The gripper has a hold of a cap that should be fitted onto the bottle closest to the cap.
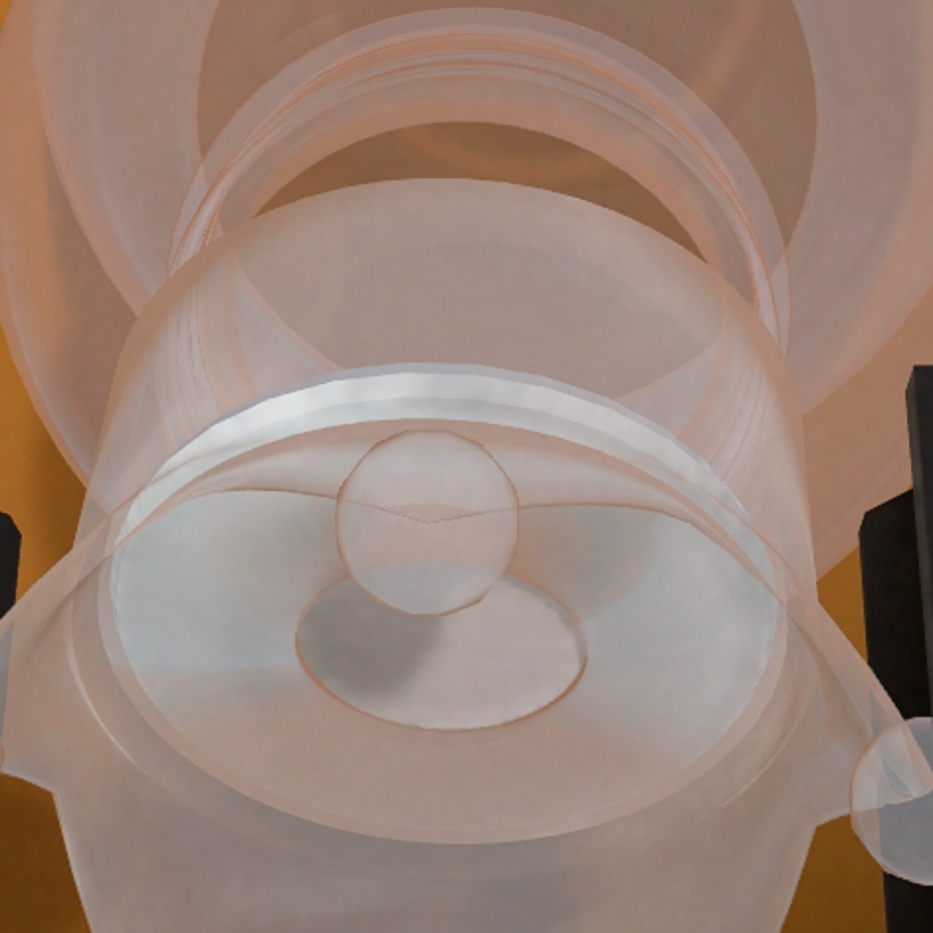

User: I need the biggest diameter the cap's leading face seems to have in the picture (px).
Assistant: 692 px

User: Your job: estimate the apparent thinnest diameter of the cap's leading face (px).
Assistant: 495 px

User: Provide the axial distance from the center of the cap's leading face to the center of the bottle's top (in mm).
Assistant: 9.1 mm

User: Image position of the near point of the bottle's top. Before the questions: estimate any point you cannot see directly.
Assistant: x=508, y=90

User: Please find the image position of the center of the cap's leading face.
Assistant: x=456, y=449

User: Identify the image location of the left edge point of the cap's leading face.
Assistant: x=110, y=409

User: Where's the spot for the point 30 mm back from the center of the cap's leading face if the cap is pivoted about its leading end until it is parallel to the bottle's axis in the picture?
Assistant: x=415, y=711

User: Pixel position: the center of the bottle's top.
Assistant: x=460, y=389

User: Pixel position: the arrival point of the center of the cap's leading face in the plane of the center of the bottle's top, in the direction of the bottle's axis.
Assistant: x=465, y=390

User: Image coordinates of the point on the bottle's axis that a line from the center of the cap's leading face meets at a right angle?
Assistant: x=451, y=447

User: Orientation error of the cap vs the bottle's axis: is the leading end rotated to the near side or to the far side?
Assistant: near side

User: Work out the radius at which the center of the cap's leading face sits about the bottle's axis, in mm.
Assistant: 0.3 mm
